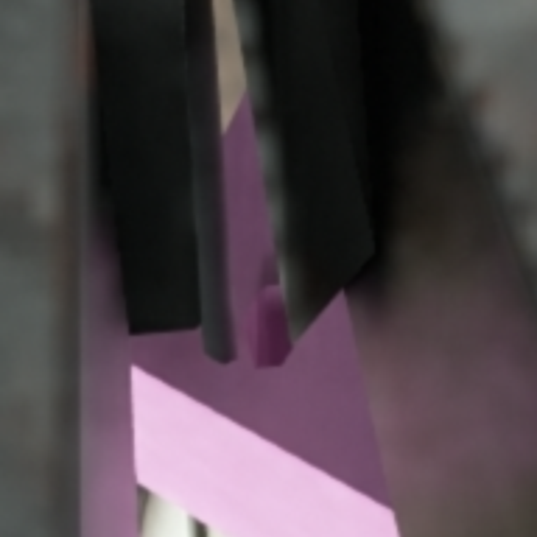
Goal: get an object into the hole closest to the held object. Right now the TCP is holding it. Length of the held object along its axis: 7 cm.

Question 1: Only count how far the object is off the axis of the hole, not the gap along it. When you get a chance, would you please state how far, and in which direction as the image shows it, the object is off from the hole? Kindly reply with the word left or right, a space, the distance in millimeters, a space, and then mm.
left 3.2 mm

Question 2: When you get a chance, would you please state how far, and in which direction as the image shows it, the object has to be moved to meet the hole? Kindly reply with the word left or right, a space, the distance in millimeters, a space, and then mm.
right 3.2 mm

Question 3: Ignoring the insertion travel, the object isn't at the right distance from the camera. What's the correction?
Move it farther from the camera.

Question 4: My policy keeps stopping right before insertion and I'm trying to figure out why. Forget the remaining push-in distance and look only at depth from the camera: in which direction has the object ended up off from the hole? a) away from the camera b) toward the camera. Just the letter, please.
b

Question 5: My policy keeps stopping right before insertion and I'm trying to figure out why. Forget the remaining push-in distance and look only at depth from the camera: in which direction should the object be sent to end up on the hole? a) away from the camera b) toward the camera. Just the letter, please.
a

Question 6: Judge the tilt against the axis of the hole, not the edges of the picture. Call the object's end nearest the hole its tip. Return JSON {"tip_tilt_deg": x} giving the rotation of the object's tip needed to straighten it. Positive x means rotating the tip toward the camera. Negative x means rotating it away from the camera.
{"tip_tilt_deg": -25}

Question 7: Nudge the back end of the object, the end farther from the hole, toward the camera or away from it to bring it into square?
Toward the camera

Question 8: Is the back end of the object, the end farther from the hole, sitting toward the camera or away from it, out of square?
Away from it

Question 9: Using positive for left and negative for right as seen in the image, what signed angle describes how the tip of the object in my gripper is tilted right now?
-3°

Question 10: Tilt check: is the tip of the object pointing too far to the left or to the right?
right

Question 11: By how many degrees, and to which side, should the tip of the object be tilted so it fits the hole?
3° to the left
